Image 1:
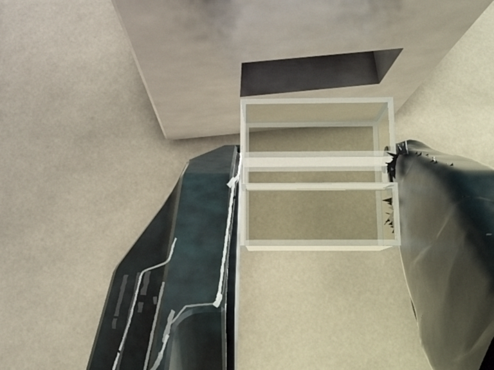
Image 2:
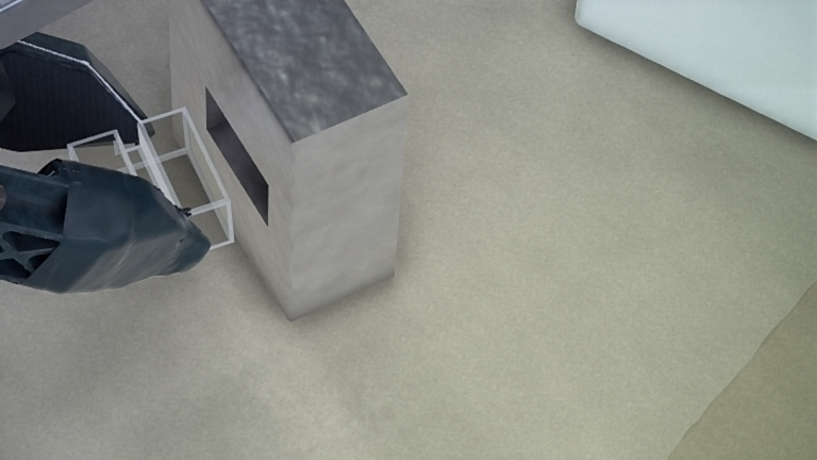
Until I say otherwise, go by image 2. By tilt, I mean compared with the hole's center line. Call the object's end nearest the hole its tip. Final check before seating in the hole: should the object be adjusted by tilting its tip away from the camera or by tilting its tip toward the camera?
It should be adjusted by tilting its tip 4.9° away from the camera.

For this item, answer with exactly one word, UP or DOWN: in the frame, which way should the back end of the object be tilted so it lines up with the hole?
DOWN

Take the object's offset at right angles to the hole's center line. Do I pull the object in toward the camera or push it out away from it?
Pull it in toward the camera, 4 mm.

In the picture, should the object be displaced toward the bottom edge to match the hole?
No

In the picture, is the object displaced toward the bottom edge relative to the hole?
Yes
